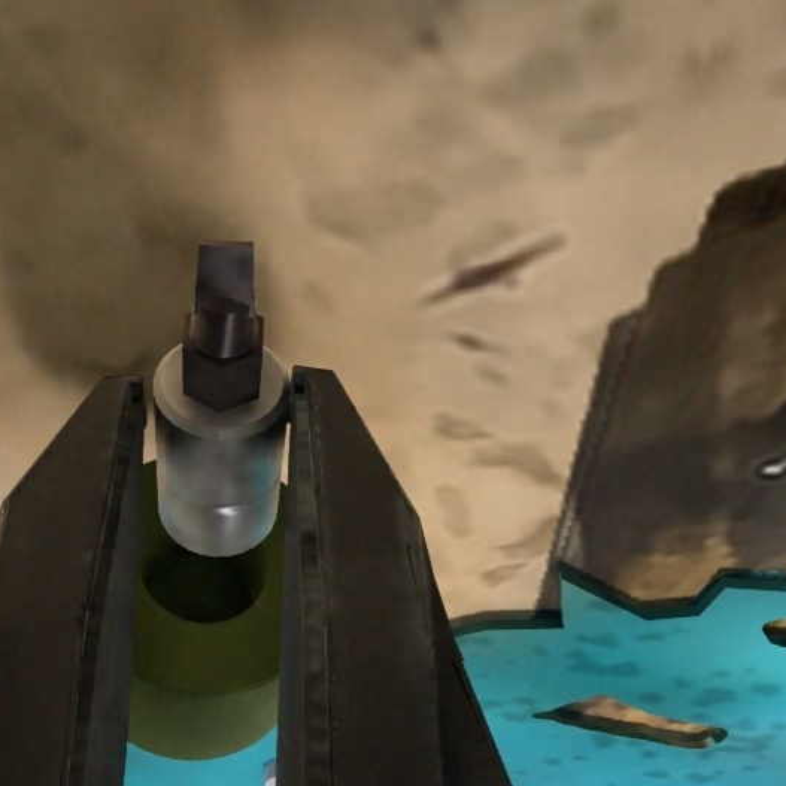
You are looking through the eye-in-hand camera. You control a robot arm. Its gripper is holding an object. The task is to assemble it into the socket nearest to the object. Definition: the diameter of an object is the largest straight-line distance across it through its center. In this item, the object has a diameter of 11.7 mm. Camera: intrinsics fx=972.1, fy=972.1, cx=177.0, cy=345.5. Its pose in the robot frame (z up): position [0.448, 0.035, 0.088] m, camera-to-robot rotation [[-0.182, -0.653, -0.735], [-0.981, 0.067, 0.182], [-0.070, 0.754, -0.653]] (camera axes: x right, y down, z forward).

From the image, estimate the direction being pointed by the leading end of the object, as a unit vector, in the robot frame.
[-0.99, 0.17, 0.03]
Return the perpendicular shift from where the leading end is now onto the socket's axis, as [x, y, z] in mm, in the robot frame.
[0.0, 0.0, -5.1]
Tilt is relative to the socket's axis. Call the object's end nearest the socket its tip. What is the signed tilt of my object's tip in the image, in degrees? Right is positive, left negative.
5°
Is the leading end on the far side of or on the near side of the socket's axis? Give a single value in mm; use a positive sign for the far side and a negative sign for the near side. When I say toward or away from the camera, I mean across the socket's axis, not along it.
-5.1
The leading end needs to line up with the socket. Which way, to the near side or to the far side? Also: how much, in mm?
5.1 mm to the far side
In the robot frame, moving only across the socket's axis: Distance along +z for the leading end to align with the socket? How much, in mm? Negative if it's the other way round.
-5.1
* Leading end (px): (217, 507)
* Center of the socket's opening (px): (203, 562)
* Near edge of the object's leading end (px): (208, 559)
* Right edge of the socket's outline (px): (267, 574)
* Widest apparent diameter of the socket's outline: 130 px
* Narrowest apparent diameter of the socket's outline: 115 px
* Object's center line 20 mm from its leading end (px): (222, 376)
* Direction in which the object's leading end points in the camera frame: [0.01, 0.67, 0.74]
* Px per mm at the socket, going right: 8.4
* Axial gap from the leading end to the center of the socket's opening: 20.8 mm
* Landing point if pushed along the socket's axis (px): (200, 601)
